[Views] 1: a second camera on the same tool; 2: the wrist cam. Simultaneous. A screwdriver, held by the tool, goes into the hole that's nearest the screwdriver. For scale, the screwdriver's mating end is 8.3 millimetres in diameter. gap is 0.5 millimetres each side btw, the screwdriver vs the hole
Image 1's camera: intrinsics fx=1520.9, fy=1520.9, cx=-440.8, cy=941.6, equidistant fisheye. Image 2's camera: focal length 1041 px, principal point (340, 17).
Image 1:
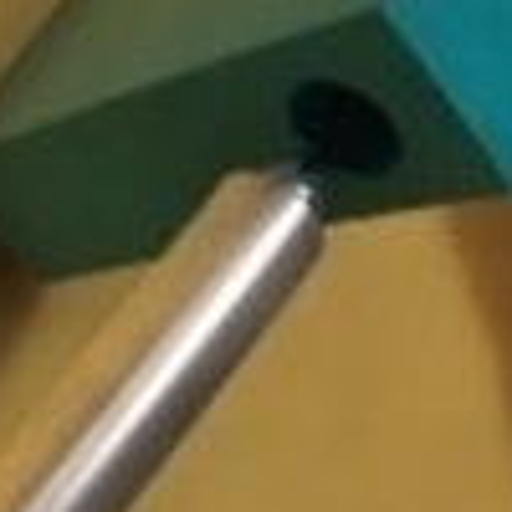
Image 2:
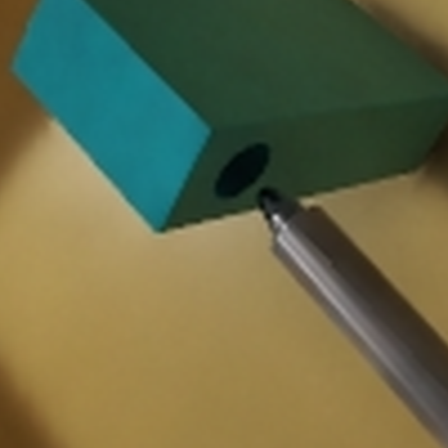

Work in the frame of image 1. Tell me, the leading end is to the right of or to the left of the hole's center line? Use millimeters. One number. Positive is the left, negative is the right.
0
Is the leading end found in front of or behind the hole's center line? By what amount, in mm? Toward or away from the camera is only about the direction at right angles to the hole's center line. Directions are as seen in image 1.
0 mm
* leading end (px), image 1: (320, 157)
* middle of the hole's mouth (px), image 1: (344, 129)
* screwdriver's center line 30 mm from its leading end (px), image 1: (95, 443)
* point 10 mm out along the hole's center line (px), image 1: (287, 218)
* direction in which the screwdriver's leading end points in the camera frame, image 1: [0.64, -0.77, -0.04]
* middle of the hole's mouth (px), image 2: (242, 171)
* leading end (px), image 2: (260, 189)
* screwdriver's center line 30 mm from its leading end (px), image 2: (422, 368)
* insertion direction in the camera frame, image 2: [-0.67, -0.56, 0.49]
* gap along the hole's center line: 3 mm
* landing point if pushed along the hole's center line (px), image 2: (244, 172)
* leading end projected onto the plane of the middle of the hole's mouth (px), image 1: (339, 127)
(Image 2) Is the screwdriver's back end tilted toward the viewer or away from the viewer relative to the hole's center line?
away
